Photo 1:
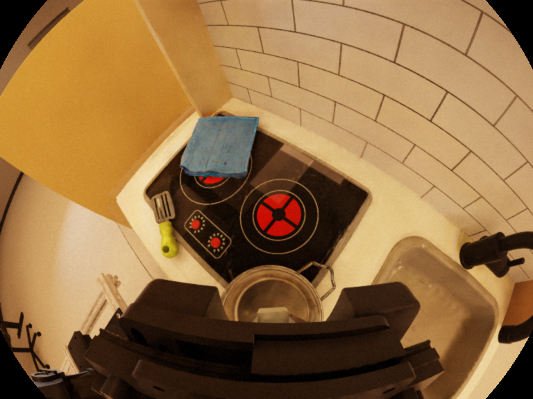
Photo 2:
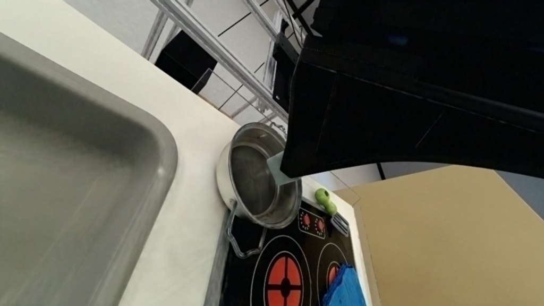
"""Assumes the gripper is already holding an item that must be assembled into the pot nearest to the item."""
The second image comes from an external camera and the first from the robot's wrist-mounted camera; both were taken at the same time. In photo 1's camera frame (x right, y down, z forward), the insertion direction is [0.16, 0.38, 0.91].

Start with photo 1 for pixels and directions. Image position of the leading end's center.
(273, 320)
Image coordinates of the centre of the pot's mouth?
(268, 318)
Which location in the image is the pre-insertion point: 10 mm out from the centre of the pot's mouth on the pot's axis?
(266, 320)
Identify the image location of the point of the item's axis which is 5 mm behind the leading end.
(273, 322)
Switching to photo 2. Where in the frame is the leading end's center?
(279, 169)
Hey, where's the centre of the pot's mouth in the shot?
(272, 171)
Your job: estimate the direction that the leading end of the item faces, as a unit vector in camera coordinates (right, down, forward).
[-0.65, 0.35, 0.67]
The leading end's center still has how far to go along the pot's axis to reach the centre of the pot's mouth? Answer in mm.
12.6 mm
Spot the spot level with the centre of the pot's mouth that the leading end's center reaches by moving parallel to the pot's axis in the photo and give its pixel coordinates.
(268, 172)
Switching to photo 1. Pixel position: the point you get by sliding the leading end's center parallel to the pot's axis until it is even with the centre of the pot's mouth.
(275, 318)
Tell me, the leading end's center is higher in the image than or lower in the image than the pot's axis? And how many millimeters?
higher, 0.3 mm
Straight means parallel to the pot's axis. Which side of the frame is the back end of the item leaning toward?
Right
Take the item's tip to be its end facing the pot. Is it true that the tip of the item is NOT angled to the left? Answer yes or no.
no
